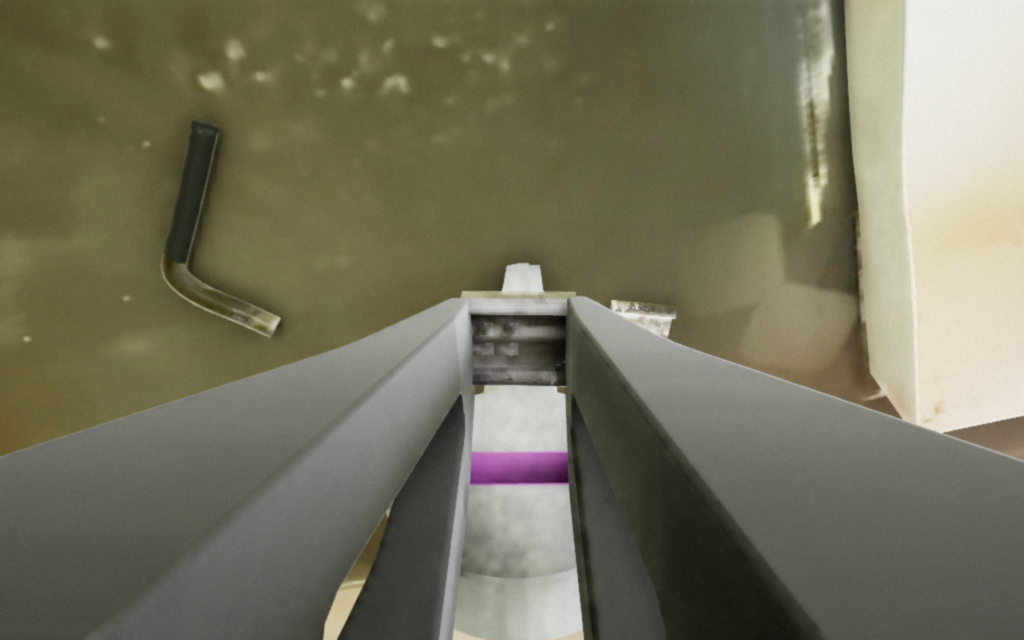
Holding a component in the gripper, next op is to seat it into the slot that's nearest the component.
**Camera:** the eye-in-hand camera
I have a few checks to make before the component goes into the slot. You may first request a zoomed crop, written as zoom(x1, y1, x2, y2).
zoom(420, 220, 730, 530)
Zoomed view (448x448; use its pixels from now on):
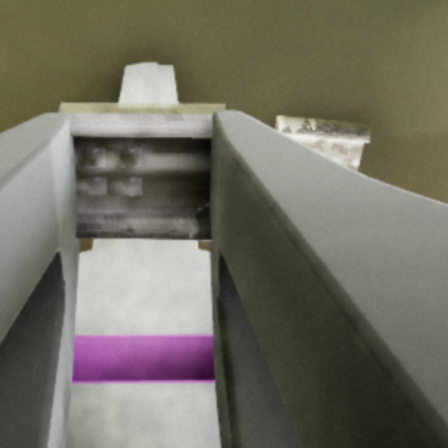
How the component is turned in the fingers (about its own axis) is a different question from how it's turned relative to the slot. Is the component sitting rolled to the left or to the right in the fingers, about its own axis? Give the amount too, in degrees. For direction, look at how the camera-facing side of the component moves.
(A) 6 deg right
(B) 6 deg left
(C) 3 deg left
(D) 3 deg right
C
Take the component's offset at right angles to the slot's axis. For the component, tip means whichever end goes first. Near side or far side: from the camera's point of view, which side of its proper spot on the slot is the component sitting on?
Far side
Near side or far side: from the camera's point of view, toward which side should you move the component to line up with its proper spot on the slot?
Near side
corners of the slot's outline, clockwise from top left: x=59, y=337, x=225, y=336, x=229, y=380, x=53, y=381
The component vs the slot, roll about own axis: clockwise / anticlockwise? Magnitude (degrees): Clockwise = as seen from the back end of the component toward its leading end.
3 deg clockwise
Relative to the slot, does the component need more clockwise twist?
No.
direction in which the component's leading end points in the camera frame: [0.03, 0.86, 0.51]
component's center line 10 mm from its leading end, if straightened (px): x=142, y=144
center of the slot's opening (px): x=141, y=358
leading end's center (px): x=144, y=232
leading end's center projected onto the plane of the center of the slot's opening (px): x=148, y=342
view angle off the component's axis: 54 deg
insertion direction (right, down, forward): [0.03, 0.86, 0.52]
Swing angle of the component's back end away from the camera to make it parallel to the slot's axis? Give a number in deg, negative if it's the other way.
-1
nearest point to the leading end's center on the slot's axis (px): x=137, y=246
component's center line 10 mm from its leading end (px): x=142, y=143
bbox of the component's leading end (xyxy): [64, 219, 223, 245]
